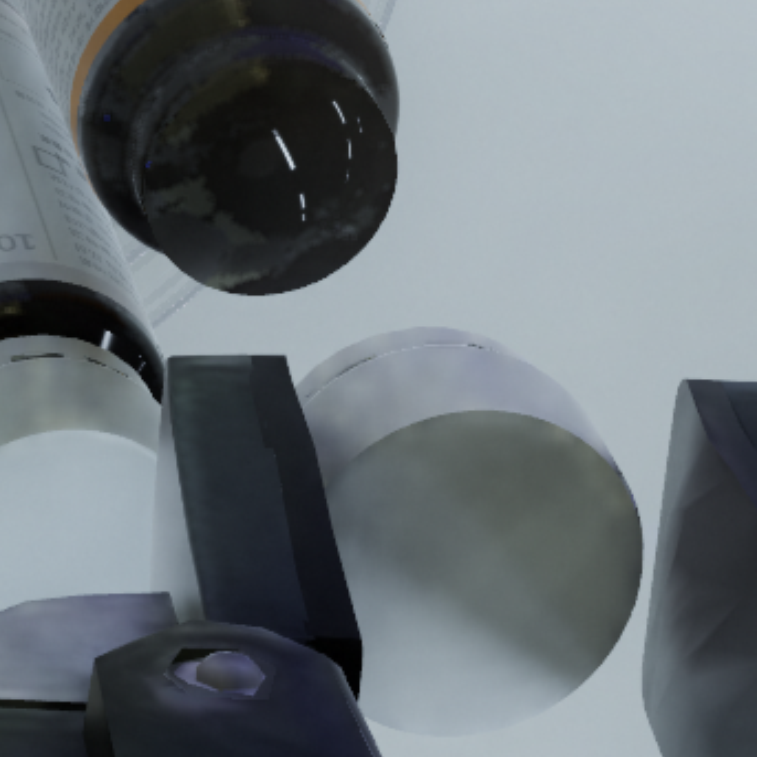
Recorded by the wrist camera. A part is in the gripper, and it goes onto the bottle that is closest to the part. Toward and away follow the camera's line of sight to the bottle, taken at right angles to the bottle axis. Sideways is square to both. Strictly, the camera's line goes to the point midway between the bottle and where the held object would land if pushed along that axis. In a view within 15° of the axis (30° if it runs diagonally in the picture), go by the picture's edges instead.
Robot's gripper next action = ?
Tilt the part's back end 10.1 degrees to the far side, pivoting on its leading end. Move the part 3.9 mm to the near side. Then push it straight on.
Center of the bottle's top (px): (272, 184)
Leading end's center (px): (414, 481)
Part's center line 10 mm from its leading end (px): (452, 551)
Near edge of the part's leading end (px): (345, 344)
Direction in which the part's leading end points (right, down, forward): [-0.11, -0.35, 0.93]
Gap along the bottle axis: 32.4 mm
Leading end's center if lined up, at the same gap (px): (396, 432)
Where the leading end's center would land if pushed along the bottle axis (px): (288, 228)
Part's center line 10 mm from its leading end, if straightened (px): (461, 575)
